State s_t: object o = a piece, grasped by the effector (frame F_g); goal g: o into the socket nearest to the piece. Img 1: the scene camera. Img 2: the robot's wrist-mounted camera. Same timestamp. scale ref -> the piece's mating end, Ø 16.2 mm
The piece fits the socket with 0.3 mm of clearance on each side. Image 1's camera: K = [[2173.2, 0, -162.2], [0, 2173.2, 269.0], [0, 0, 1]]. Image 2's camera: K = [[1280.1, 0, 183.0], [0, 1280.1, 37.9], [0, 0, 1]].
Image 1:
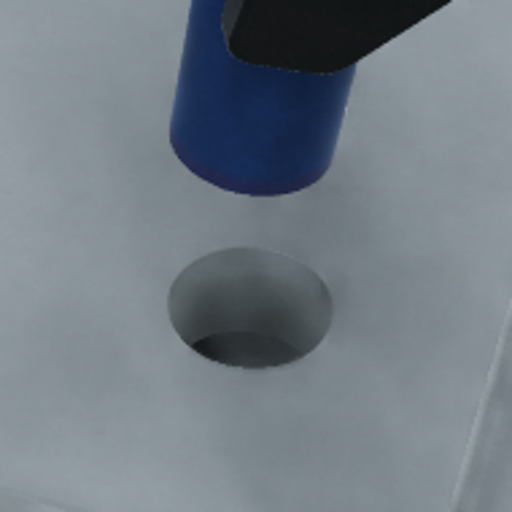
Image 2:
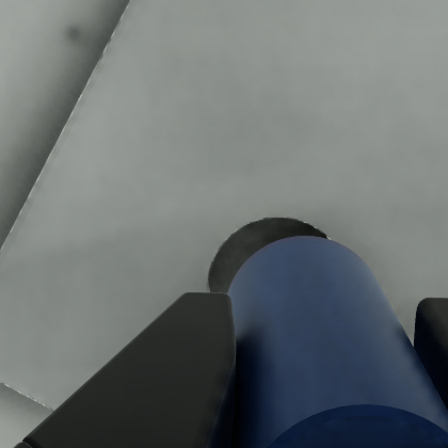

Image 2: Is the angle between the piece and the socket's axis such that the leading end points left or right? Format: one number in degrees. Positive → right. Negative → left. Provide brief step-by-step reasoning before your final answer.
Leading end at [304, 313]
30 mm back along its center line: [338, 419]
If it were straight, that would be at [332, 376]
The difference has a component of 6.2 px right
At about 12.99 px/mm, that's 6.2 / 12.99 = 0.5 mm
Its tail end leans asin(0.5 / 30) = 1° that way, so its leading end points left
Final answer: -1

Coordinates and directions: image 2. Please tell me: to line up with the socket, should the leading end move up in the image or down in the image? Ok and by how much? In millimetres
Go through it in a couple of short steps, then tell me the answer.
Leading end at [304, 313], socket at [278, 289]
Gap along the axis ≈ 22.3 mm
Pushed straight in, it lands at [290, 282]
Its miss has a component of 6.9 px up in the image
Scale that way ≈ 8.55 px/mm
Offset = 6.9 / 8.55 = 0.8 mm
Final answer: 0.8 mm down

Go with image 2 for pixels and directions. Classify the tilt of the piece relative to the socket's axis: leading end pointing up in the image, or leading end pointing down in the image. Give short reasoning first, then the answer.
Leading end at [304, 313]
30 mm back along its center line: [338, 419]
If it were straight, that would be at [332, 376]
The difference has a component of 43.0 px down in the image
At about 13.13 px/mm, that's 43.0 / 13.13 = 3.3 mm
Its tail end leans asin(3.3 / 30) = 6° that way, so its leading end points up in the image
Final answer: up
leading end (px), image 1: [250, 142]
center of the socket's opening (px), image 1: [250, 305]
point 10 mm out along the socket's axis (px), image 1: [255, 239]
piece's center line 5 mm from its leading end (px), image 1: [258, 104]
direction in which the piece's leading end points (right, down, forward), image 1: [-0.02, 0.70, 0.72]
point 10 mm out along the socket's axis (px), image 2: [283, 302]
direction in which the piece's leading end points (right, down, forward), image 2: [0.01, -0.06, 1.00]
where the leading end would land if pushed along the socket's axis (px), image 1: [239, 296]

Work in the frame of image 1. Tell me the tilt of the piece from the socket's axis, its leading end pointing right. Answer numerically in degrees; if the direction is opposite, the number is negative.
-6
